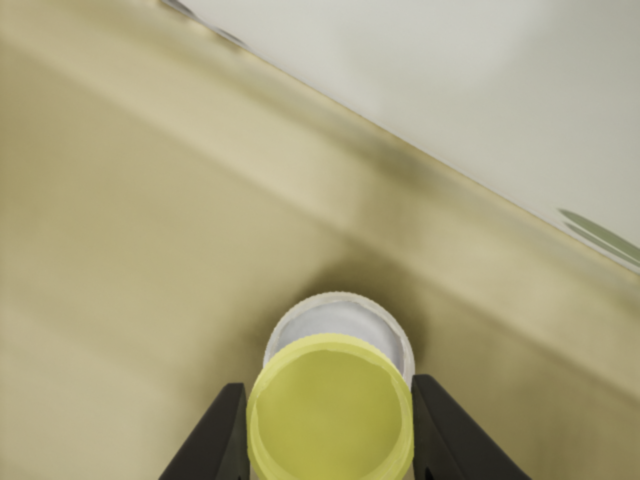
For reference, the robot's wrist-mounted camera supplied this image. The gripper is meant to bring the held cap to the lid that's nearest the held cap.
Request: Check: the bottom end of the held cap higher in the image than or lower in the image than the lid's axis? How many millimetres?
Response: 4.3 mm higher

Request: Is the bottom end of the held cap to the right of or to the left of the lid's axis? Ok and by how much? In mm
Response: 4.1 mm left

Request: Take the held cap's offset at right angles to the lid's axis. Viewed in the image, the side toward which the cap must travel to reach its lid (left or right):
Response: Right
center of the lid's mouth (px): (339, 371)
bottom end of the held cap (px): (329, 410)
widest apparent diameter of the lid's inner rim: 144 px
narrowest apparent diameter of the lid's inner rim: 141 px
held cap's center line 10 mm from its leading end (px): (331, 427)
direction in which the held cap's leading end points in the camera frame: [-0.01, -0.03, 1.00]
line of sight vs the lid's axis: 14°

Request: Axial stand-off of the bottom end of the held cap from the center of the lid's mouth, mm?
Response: Hard to tell when looking along the axis: probably 34 to 52 mm. A side view would help.
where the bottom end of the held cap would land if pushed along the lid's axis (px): (323, 355)
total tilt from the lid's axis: 0°
